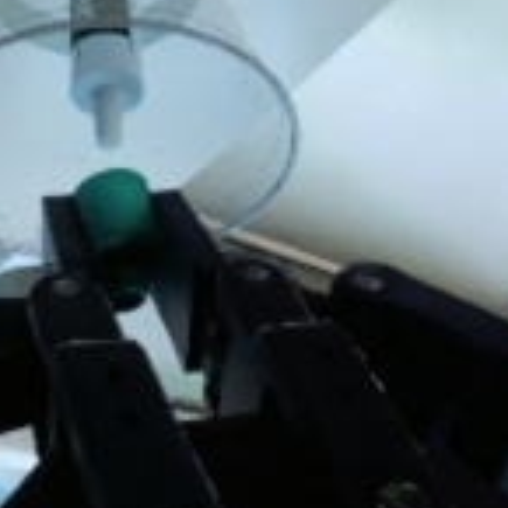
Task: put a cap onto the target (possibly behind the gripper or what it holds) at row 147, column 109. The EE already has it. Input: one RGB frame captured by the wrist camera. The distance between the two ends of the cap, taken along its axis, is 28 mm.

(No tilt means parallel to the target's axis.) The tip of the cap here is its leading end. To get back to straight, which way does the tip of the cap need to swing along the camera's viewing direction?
Toward the camera
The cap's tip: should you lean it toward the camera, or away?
toward
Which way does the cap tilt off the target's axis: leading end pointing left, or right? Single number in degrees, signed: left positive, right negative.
5
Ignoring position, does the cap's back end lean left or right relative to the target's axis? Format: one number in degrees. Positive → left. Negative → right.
-5
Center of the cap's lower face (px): (109, 193)
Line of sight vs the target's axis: 53°
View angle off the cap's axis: 50°
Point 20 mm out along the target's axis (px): (112, 222)
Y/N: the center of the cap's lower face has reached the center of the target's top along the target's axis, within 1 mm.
No
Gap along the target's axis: 13 mm
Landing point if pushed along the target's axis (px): (107, 145)
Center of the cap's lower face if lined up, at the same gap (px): (111, 194)
